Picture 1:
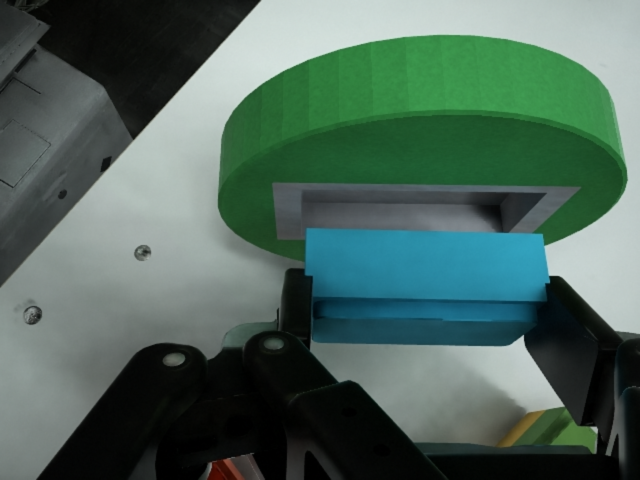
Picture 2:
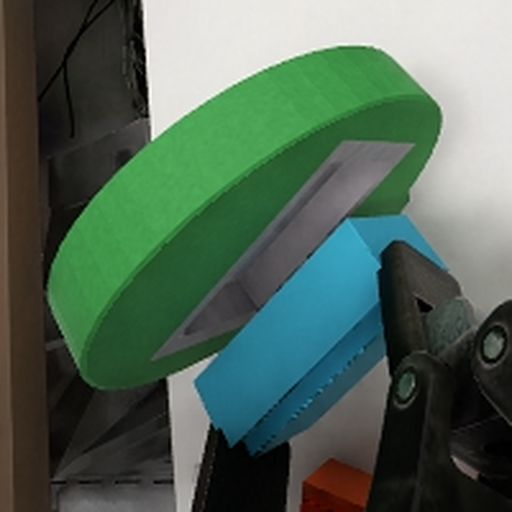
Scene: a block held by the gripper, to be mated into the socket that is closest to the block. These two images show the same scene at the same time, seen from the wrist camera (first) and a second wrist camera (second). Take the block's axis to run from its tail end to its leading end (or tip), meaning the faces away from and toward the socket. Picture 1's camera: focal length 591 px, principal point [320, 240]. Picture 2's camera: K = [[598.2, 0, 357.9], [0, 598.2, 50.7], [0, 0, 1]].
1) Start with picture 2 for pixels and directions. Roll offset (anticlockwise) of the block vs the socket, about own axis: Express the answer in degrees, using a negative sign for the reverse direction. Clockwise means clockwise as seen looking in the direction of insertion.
0
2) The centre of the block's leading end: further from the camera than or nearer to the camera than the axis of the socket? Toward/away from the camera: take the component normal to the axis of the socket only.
nearer
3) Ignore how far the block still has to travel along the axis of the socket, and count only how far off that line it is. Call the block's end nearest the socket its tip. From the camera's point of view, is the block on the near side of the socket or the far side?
The near side.
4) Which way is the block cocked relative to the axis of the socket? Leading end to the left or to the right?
right
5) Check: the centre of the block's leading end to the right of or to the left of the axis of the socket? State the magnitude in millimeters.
left, 4.8 mm
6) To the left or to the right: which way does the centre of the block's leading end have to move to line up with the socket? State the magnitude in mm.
right, 4.8 mm
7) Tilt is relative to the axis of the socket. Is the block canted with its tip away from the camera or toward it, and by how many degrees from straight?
Tip away from the camera, 3°
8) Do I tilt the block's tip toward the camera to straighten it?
Yes.
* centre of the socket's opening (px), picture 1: [413, 216]
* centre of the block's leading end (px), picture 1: [414, 253]
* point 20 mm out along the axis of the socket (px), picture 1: [416, 278]
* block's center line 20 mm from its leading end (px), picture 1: [418, 319]
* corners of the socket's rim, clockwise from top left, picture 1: [301, 189], [547, 192], [503, 237], [300, 235]
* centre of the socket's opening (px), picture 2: [290, 246]
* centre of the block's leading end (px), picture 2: [303, 294]
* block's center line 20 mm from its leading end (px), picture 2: [344, 361]
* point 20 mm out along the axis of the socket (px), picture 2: [331, 303]
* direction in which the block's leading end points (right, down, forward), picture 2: [-0.57, -0.65, 0.51]
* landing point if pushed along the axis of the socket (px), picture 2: [274, 252]
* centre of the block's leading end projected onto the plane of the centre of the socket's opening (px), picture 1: [411, 208]
